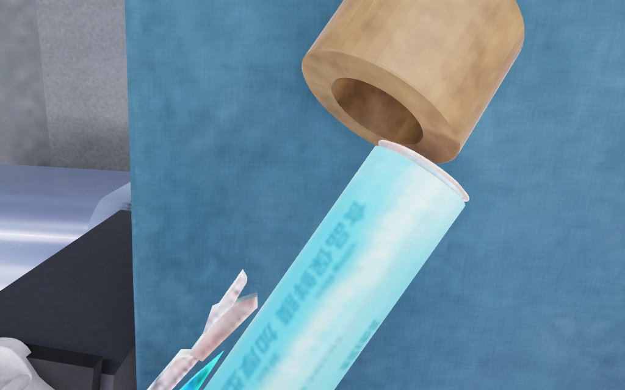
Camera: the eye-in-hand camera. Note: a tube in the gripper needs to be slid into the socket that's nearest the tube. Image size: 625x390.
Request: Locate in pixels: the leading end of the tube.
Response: (424, 167)
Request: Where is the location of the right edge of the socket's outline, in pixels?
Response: (421, 140)
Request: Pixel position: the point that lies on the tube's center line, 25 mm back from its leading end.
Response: (388, 219)
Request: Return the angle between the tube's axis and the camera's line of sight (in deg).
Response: 80
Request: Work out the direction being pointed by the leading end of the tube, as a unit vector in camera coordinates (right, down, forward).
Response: [0.58, -0.82, -0.02]
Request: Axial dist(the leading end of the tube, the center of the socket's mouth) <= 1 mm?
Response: No
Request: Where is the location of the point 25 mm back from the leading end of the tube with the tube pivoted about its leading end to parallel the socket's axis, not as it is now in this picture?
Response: (392, 220)
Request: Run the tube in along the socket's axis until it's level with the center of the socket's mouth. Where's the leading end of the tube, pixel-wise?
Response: (439, 143)
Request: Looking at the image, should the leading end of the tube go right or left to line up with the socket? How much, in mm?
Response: 28.7 mm left
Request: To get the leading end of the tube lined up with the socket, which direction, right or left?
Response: Left
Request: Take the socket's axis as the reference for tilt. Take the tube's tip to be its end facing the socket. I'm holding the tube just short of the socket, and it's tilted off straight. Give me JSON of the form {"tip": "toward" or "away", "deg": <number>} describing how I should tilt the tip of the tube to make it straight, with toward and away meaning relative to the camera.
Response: {"tip": "away", "deg": 9}
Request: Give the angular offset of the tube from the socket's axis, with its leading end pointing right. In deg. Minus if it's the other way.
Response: 3
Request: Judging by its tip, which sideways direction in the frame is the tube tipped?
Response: Right
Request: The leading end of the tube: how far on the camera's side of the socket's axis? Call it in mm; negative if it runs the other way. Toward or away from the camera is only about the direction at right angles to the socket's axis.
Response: 7.2
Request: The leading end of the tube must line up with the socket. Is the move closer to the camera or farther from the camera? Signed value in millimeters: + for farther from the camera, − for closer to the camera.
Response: 7.2
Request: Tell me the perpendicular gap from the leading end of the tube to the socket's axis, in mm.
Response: 29.6
